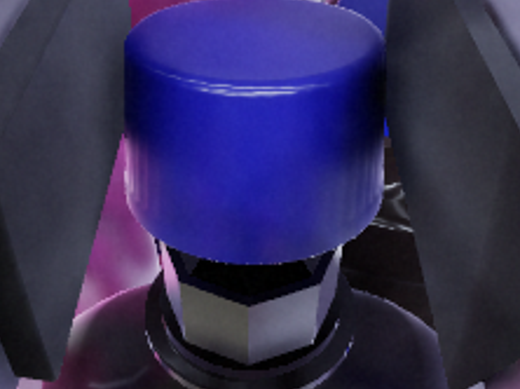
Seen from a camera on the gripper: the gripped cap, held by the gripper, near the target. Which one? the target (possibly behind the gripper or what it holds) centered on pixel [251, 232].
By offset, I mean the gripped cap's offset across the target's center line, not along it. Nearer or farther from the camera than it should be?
nearer
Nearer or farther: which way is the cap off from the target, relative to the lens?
Nearer
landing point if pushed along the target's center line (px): (253, 249)
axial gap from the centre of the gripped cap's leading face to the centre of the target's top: 12 mm
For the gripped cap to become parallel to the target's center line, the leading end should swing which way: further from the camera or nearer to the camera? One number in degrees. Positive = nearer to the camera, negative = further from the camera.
-13.0
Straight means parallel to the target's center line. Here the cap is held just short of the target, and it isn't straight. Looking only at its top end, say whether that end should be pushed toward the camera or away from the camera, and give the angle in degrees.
Toward the camera, 13.0°
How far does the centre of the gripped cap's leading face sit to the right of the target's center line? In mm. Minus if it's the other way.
0
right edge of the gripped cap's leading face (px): (380, 184)
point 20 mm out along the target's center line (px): (252, 114)
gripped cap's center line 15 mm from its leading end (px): (255, 67)
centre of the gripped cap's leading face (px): (254, 187)
